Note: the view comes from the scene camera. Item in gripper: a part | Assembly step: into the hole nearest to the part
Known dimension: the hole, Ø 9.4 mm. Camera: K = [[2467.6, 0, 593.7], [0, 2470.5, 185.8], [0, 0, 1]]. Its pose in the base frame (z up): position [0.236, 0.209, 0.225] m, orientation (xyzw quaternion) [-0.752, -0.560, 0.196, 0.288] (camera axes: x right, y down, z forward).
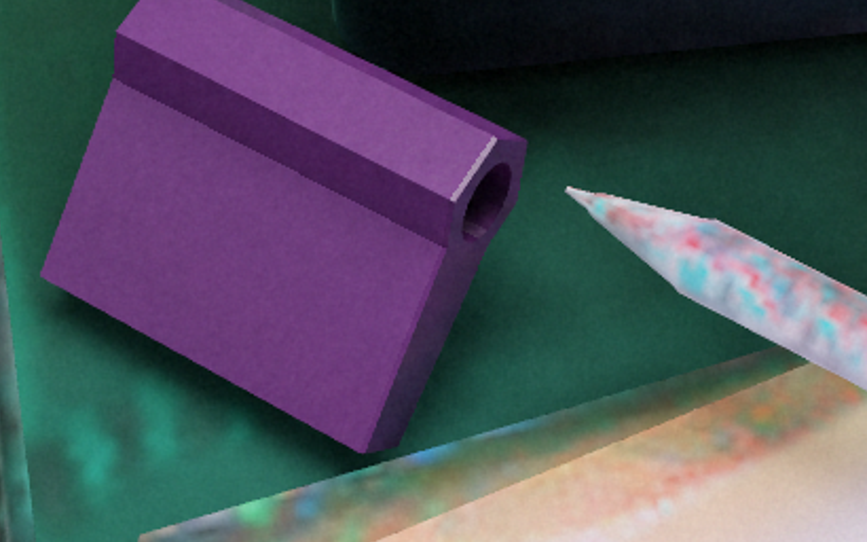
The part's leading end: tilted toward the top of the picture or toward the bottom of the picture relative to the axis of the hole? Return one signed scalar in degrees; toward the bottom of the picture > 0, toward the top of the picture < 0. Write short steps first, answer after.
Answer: Leading end at (566, 189)
30 mm back along its center line: (816, 316)
If it were straight, that would be at (817, 313)
The difference has a component of 3.0 px toward the bottom of the picture
At about 9.9 px/mm, that's 3.0 / 9.9 = 0.3 mm
Its back end leans asin(0.3 / 30) = 1° that way, so its leading end points toward the top of the picture
Final answer: -1
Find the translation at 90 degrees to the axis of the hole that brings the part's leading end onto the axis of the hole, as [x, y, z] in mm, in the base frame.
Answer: [2.2, -2.6, -3.9]
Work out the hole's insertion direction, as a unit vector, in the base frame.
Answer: [-0.76, -0.65, 0.00]
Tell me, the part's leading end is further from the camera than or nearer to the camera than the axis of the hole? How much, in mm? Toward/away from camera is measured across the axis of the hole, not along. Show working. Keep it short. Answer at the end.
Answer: Leading end at (566, 189), hole at (486, 202)
Gap along the axis ≈ 7.9 mm
Pushed straight in, it lands at (504, 158)
Its miss has a component of 4.0 px nearer to the camera
Scale that way ≈ 3.4 px/mm
Offset = 4.0 / 3.4 = 1.2 mm
Final answer: 1.2 mm nearer
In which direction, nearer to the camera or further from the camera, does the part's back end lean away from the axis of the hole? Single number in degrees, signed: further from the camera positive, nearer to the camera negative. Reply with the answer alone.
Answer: 0
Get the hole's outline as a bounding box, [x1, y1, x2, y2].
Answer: [462, 162, 510, 242]
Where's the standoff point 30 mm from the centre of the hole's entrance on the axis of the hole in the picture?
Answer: (730, 325)
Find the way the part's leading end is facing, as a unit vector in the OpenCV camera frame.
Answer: [-0.85, -0.43, 0.32]
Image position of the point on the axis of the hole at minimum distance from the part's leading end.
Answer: (549, 233)
